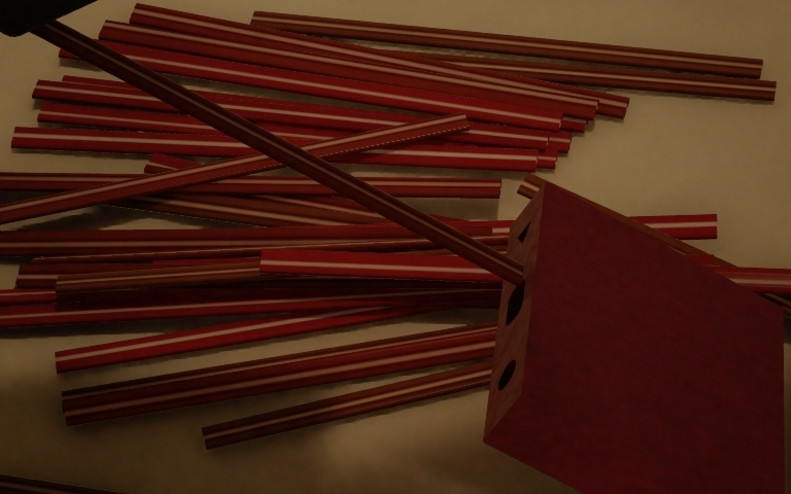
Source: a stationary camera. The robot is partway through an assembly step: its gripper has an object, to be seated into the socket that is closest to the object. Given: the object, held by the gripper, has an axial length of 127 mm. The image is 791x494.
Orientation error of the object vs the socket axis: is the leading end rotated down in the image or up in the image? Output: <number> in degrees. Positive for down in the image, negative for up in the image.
0
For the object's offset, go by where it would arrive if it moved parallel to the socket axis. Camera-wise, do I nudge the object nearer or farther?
farther
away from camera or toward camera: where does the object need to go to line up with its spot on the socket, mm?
away from camera, 1.7 mm
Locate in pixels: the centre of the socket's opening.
[515, 302]
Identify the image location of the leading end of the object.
[520, 275]
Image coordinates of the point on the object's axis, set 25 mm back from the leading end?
[406, 216]
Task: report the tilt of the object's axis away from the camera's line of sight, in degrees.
74
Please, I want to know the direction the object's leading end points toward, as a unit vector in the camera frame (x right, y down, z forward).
[0.86, 0.45, 0.23]
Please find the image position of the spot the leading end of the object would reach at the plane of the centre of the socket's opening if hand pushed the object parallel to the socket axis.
[529, 280]
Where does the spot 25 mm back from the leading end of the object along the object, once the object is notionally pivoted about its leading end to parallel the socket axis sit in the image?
[406, 216]
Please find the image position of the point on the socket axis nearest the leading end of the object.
[506, 297]
